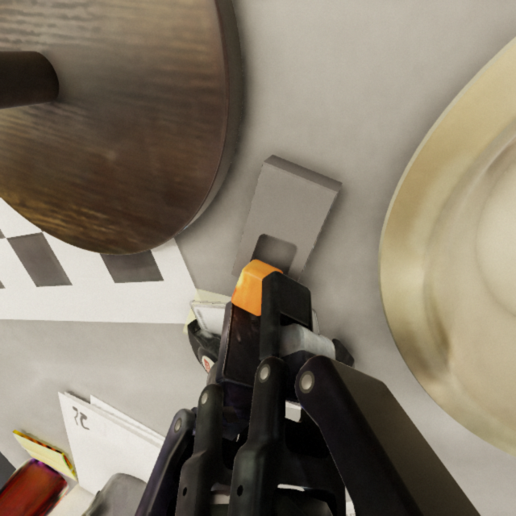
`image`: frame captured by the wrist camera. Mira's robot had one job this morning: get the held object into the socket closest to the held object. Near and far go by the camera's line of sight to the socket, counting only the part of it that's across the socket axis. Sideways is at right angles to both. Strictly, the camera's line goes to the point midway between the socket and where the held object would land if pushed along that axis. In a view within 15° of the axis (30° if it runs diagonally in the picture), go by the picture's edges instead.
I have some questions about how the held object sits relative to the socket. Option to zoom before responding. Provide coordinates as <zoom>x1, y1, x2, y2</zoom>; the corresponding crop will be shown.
<zoom>210, 240, 340, 370</zoom>
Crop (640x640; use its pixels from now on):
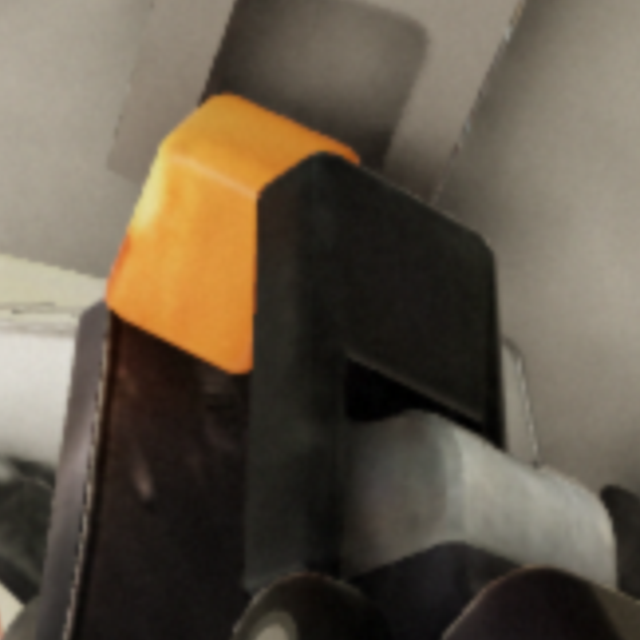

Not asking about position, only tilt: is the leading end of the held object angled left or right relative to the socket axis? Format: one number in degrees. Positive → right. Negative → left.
+9

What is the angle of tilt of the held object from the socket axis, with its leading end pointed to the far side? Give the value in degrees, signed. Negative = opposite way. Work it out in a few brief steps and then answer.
If it were straight, the held object would be seen about 40° from end-on
It's seen about 37° from end-on
Its back end leans 40 - 37 = 3° to the near side, so its leading end points to the far side
So: +3

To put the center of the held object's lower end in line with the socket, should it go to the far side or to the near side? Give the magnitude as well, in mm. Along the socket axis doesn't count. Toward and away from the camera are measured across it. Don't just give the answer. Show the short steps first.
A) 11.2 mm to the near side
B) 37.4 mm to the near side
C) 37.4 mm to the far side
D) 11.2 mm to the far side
Leading end at (259, 202), socket at (302, 95)
Gap along the axis ≈ 2.5 mm
Pushed straight in, it lands at (268, 188)
Its miss has a component of 95.8 px to the far side
Scale that way ≈ 8.59 px/mm
Offset = 95.8 / 8.59 = 11.2 mm
So: A
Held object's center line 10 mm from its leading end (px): (210, 248)
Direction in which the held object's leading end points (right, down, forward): [0.45, -0.35, 0.82]
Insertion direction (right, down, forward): [0.36, -0.49, 0.80]
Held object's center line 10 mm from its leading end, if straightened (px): (220, 263)
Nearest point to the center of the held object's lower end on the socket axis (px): (293, 109)
